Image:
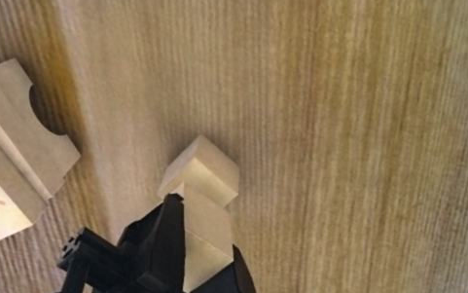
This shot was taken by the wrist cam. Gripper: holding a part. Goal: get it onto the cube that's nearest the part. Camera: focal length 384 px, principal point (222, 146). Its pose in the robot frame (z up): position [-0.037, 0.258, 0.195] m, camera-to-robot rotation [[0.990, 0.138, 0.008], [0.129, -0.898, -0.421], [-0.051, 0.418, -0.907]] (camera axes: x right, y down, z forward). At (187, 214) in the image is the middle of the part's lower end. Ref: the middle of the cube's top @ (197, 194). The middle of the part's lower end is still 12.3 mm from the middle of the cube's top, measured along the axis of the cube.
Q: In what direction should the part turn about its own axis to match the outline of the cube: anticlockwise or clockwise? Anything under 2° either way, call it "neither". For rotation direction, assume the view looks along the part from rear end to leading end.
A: neither
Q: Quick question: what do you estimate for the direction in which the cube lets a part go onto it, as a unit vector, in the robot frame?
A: [0.00, 0.00, -1.00]
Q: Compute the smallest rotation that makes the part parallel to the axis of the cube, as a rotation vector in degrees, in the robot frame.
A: [-6, -7, 0]
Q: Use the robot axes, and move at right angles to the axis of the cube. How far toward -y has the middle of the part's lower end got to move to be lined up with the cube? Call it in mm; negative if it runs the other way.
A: -4
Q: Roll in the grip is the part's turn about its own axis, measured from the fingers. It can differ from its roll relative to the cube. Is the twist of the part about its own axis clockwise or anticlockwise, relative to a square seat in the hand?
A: anticlockwise
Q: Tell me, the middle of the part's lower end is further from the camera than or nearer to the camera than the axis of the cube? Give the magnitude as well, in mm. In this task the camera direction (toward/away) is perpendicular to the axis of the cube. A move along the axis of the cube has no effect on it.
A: further, 4 mm
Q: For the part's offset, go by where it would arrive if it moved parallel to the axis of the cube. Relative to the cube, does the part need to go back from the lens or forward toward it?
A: Forward toward the lens, 4 mm.
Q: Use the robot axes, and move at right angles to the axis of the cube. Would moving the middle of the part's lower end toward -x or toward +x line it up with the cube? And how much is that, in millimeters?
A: +x, 3 mm
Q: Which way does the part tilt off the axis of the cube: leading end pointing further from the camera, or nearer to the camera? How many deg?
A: nearer, 5.7°
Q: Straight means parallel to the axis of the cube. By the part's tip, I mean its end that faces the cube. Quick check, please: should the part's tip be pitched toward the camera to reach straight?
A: No
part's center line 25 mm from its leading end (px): (186, 254)
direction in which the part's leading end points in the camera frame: [-0.06, -0.53, 0.85]
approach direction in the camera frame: [0.05, -0.42, 0.91]
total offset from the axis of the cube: 5 mm
